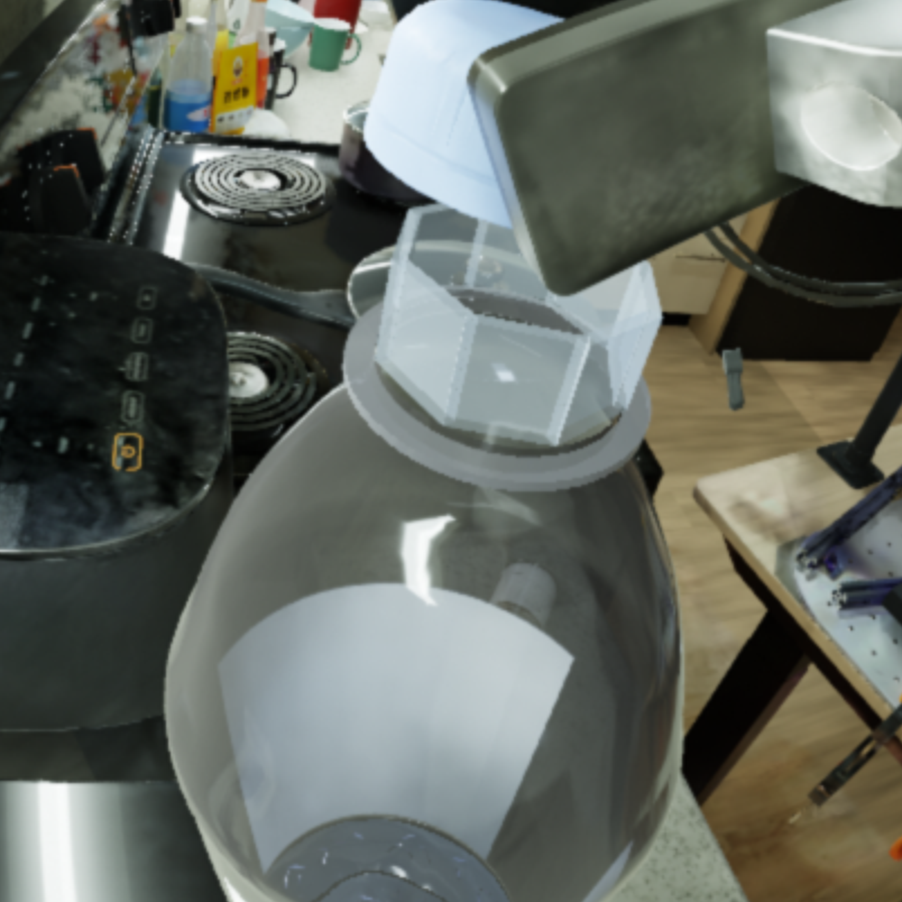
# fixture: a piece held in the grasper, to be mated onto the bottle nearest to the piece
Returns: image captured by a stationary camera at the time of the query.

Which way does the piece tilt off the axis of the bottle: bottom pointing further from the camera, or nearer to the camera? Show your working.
If it were straight, the piece would be seen about 69° from end-on
It's seen about 70° from end-on
Its tail end leans 70 - 69 = 1° further from the camera, so its bottom points nearer to the camera
Answer: nearer

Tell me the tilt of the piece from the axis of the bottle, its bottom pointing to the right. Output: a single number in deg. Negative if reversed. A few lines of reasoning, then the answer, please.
Bottom at [510, 167]
10 mm back along its center line: [541, 81]
If it were straight, that would be at [534, 80]
The difference has a component of 6.6 px to the right
At about 9.73 px/mm, that's 6.6 / 9.73 = 0.7 mm
Its tail end leans asin(0.7 / 10) = 4° that way, so its bottom points to the left
Answer: -4

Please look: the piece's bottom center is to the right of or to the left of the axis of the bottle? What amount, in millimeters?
left, 4.3 mm

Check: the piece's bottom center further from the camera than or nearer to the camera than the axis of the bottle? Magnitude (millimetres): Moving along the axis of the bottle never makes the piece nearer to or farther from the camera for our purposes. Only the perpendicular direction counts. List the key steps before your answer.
Bottom at [510, 167], bottle at [529, 259]
Gap along the axis ≈ 3.3 mm
Pushed straight on, it lands at [502, 195]
Its miss has a component of 55.4 px further from the camera
Scale that way ≈ 4.19 px/mm
Offset = 55.4 / 4.19 = 13.2 mm
Answer: further, 13.2 mm

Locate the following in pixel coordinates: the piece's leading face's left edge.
[368, 122]

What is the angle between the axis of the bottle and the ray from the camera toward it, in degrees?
63 degrees
